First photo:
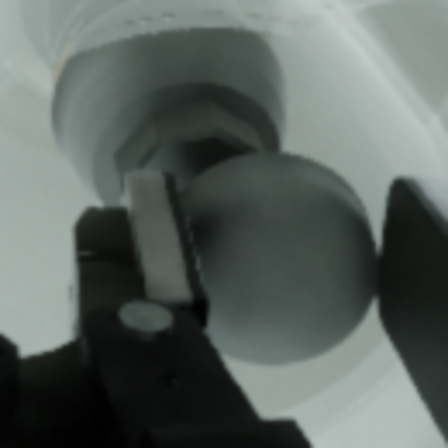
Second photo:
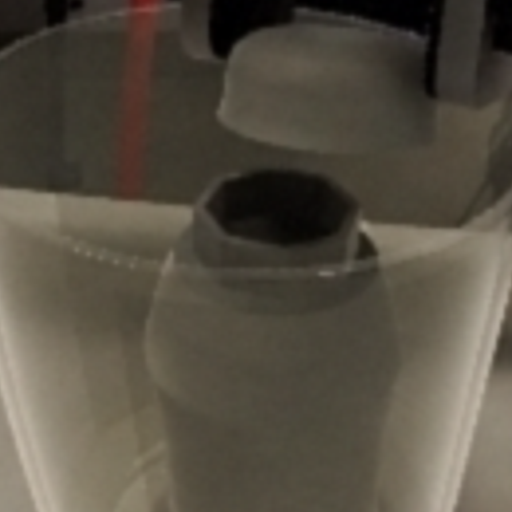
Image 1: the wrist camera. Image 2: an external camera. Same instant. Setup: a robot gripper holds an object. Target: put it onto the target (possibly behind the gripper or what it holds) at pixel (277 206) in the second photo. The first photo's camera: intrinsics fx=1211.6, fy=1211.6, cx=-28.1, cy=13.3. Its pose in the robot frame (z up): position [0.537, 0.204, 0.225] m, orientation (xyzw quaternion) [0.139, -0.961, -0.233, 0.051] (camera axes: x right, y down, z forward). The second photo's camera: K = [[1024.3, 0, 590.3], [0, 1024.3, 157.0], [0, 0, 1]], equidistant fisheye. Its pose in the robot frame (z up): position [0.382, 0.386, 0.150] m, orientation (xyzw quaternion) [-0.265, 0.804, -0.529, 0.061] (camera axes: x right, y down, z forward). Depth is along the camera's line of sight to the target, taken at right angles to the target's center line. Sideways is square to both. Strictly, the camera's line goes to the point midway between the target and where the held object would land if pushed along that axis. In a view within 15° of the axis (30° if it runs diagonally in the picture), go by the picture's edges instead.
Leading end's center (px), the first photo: [264, 249]
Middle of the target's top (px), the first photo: [196, 193]
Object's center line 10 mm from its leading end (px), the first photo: [278, 285]
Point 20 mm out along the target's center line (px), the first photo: [225, 280]
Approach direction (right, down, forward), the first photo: [-0.03, -0.46, 0.89]
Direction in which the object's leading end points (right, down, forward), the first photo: [0.04, -0.30, 0.95]
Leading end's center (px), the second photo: [329, 120]
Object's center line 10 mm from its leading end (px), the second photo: [337, 45]
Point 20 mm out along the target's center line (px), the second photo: [285, 73]
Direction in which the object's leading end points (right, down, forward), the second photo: [-0.15, 0.95, 0.26]
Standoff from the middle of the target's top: 14.7 mm
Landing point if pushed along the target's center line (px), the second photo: [322, 216]
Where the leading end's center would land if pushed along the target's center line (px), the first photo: [240, 187]
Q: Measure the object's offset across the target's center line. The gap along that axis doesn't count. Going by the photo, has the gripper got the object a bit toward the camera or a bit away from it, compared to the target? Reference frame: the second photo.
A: A bit toward the camera, 2.0 mm.
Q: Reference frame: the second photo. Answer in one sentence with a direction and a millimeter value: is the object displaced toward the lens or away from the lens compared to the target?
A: It is displaced 2.0 mm toward the lens.
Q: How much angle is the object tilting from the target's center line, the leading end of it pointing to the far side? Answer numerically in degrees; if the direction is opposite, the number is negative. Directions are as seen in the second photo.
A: -11
